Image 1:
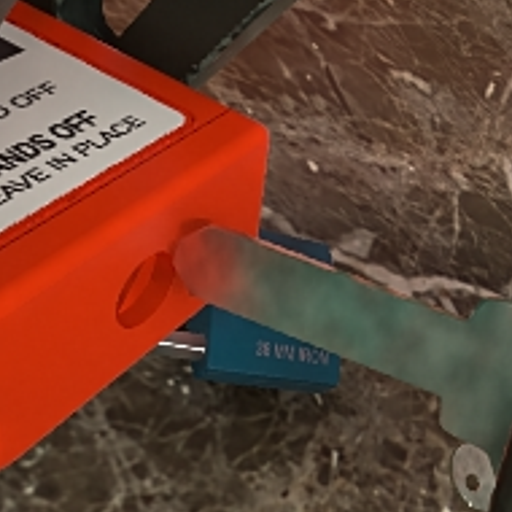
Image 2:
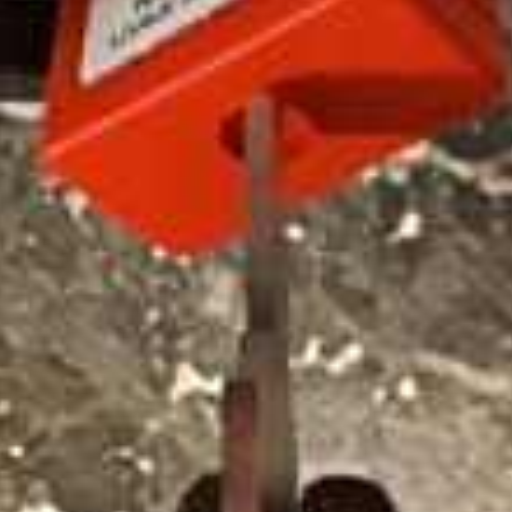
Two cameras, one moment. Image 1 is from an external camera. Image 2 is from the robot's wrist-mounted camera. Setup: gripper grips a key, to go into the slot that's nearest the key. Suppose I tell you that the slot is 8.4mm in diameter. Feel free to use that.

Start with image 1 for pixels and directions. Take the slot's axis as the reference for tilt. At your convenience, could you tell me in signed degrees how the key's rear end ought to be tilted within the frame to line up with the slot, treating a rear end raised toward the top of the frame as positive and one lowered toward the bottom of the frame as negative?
-8°

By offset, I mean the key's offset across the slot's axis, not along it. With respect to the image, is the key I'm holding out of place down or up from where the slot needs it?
up
